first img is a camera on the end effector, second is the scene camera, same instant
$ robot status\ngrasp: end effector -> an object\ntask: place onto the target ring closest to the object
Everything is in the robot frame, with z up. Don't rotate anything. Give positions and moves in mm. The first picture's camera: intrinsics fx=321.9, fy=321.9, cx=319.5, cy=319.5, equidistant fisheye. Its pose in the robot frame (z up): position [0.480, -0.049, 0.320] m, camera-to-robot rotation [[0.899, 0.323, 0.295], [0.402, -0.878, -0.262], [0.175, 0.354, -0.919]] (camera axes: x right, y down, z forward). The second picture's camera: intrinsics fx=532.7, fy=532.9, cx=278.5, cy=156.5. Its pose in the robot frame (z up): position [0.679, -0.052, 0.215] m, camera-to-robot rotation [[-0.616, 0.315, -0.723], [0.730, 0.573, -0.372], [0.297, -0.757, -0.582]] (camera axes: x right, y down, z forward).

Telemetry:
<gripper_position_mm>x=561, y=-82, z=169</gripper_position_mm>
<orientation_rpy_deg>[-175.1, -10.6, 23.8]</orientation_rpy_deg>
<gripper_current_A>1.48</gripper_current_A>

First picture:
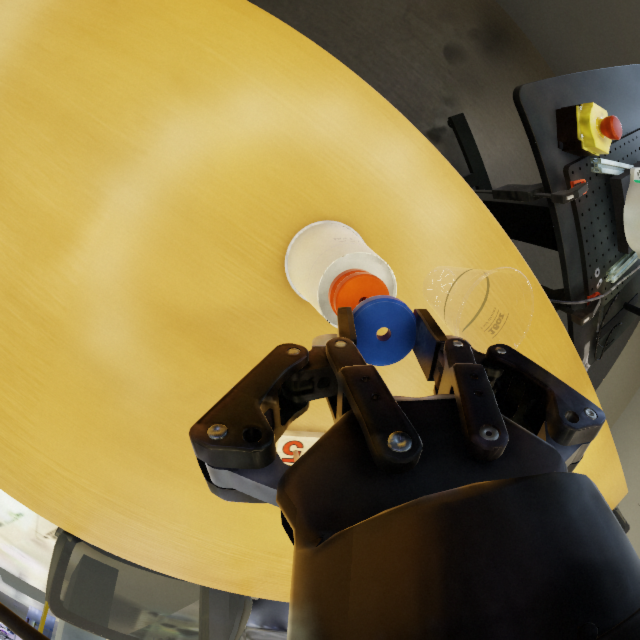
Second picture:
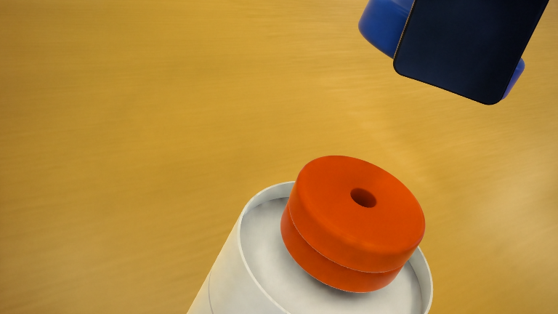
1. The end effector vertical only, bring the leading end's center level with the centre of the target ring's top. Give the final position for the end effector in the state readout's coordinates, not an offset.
x=561, y=-82, z=129
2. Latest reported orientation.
[-175.1, -10.6, 23.8]
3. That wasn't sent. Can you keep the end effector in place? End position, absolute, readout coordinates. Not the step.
x=561, y=-82, z=169
